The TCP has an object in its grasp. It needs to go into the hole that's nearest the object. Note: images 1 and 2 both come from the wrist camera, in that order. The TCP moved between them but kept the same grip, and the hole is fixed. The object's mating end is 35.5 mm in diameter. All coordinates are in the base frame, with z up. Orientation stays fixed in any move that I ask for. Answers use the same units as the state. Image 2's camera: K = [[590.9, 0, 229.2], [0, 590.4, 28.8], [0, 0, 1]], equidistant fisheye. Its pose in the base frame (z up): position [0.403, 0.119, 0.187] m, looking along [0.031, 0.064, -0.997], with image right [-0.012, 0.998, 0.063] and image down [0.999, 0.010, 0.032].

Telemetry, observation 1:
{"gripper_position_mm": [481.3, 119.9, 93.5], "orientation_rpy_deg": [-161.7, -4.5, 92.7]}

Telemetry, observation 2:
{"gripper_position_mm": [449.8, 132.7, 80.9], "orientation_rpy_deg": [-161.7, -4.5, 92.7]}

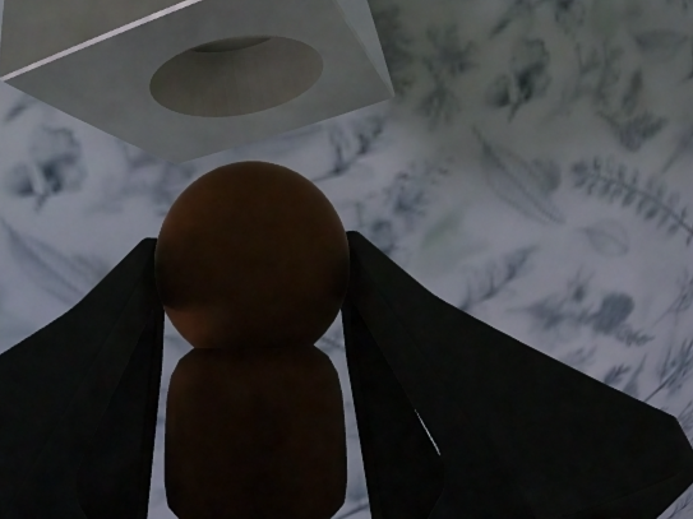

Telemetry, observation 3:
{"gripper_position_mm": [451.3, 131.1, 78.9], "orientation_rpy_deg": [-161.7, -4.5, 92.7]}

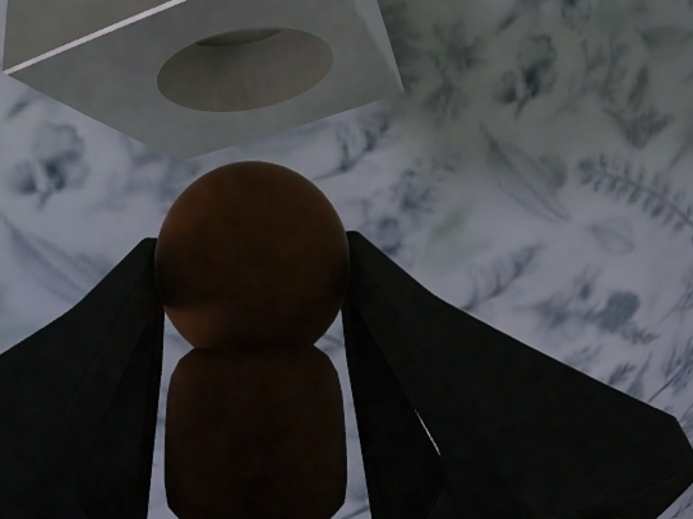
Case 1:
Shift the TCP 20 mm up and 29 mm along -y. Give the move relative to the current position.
[0.0, -29.0, 20.0]
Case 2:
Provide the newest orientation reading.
[-161.7, -4.5, 92.7]
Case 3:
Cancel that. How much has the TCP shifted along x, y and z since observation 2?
[1.5, -1.6, -2.0]
